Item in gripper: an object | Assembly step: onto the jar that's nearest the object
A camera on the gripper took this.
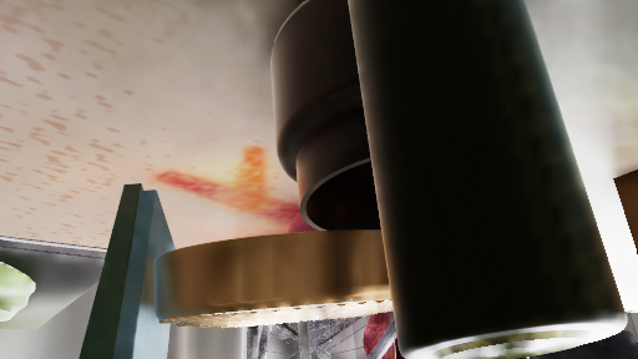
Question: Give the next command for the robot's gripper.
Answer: Tilt the object's rear end 12° to the near side, pivoting on its leading end. Move the object 25.9 mm right and 3.1 mm to the near side. Then push it straight on.

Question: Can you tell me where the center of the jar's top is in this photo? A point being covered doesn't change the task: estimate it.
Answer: (413, 200)

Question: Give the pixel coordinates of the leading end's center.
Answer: (292, 251)

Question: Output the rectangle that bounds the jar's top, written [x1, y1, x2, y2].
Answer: [300, 144, 531, 239]

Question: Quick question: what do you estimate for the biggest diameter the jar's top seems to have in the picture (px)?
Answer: 233 px

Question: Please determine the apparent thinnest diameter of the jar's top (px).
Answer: 87 px

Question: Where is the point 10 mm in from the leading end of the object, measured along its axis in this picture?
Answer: (295, 301)

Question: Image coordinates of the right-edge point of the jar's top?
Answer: (528, 186)

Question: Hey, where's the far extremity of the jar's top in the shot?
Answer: (407, 237)

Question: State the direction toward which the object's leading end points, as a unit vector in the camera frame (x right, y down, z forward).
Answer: [-0.08, -0.97, 0.23]

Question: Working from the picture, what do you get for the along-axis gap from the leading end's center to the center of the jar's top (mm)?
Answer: 6.8 mm

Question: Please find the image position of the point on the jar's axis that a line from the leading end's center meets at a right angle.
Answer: (418, 231)

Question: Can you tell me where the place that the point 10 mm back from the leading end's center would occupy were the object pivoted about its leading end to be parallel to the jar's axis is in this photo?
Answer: (295, 299)

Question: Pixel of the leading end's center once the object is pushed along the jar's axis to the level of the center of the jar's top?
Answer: (290, 220)
